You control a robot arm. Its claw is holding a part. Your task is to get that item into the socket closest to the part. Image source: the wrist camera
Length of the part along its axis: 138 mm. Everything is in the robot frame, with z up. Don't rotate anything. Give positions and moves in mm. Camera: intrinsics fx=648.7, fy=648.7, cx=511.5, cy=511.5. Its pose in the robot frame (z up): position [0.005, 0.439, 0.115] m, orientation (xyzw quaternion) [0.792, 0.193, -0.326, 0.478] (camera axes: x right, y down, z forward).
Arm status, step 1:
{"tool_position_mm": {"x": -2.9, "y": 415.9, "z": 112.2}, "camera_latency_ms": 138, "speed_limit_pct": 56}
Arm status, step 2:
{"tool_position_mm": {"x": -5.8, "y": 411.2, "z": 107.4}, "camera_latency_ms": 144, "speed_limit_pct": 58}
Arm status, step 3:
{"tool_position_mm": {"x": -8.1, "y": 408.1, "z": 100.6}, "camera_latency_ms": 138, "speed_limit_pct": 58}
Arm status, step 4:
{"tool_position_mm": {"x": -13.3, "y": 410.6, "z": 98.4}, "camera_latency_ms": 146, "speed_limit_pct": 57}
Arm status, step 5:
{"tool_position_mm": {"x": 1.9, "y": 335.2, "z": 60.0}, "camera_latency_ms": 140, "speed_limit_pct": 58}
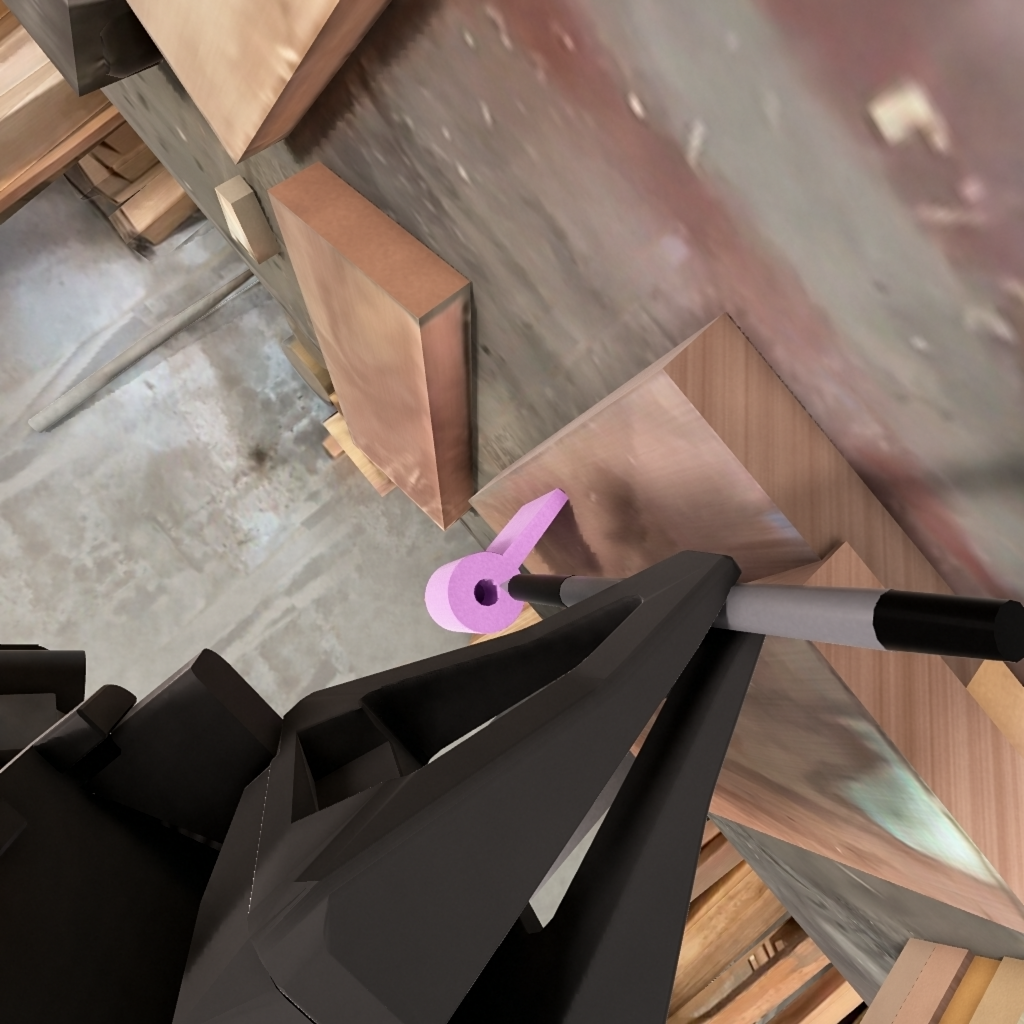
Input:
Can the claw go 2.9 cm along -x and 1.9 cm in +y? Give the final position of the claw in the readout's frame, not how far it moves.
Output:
{"x": -27.1, "y": 354.2, "z": 60.0}
